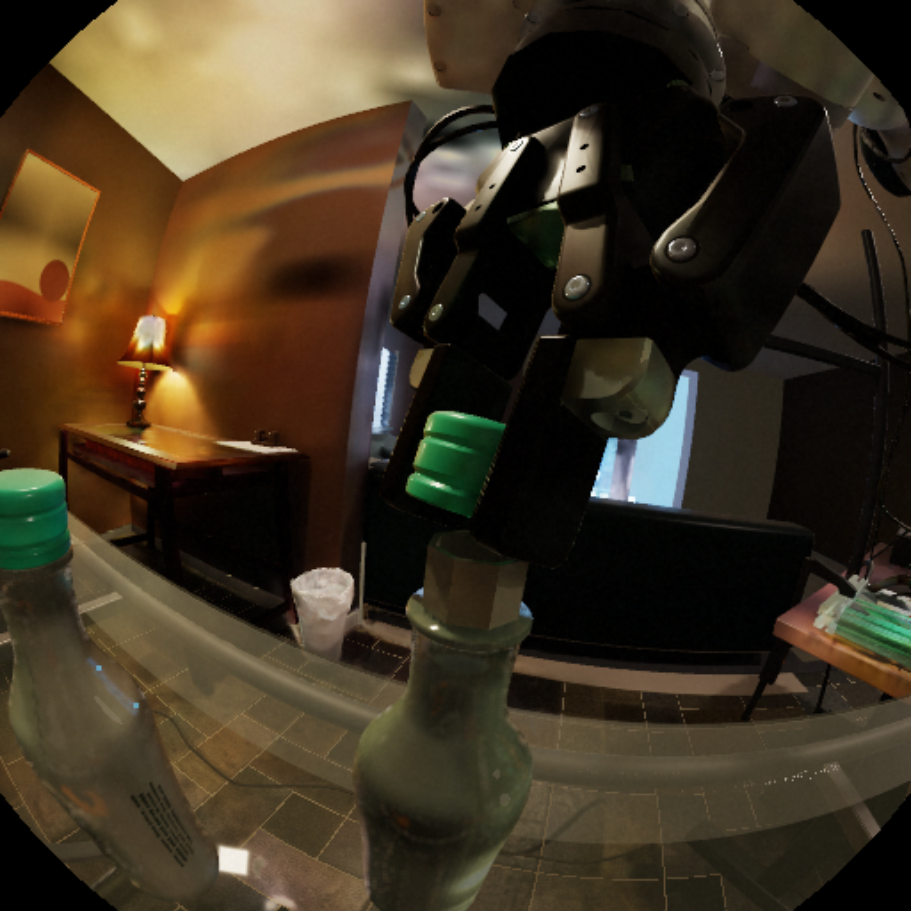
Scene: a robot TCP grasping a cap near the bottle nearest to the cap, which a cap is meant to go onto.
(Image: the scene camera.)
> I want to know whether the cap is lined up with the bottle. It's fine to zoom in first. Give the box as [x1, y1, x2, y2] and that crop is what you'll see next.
[330, 380, 590, 640]
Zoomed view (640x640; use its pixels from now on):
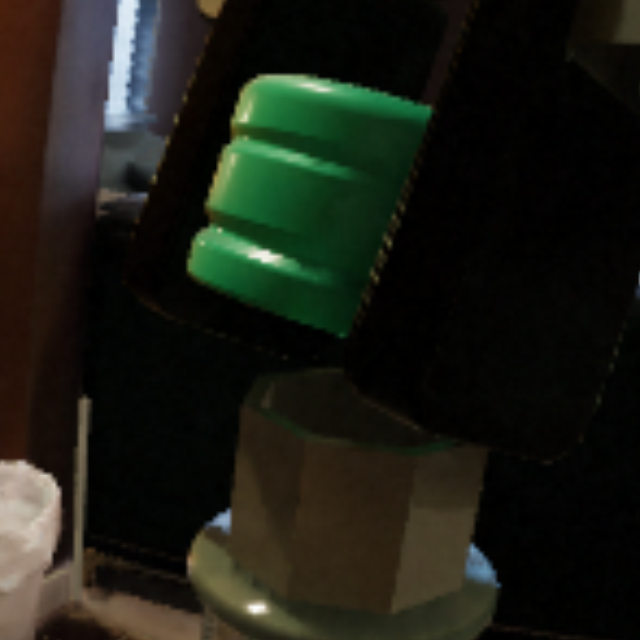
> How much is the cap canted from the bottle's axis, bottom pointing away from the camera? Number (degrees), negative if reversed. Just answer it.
-9
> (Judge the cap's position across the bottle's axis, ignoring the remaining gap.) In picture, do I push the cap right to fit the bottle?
Yes
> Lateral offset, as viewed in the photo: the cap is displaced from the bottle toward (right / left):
Left
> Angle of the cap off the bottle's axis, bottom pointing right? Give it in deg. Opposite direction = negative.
-10
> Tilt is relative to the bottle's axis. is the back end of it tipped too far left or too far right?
right
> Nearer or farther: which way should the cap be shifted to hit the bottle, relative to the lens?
Nearer
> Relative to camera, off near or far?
Far
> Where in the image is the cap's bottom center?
[338, 318]
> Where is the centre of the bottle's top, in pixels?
[369, 406]
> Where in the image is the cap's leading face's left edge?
[187, 270]
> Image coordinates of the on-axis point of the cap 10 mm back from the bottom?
[374, 199]
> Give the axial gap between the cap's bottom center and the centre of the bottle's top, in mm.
6.5
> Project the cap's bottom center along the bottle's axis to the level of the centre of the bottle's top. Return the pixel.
[328, 394]
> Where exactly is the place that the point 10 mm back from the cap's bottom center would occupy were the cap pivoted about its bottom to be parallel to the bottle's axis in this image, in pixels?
[353, 196]
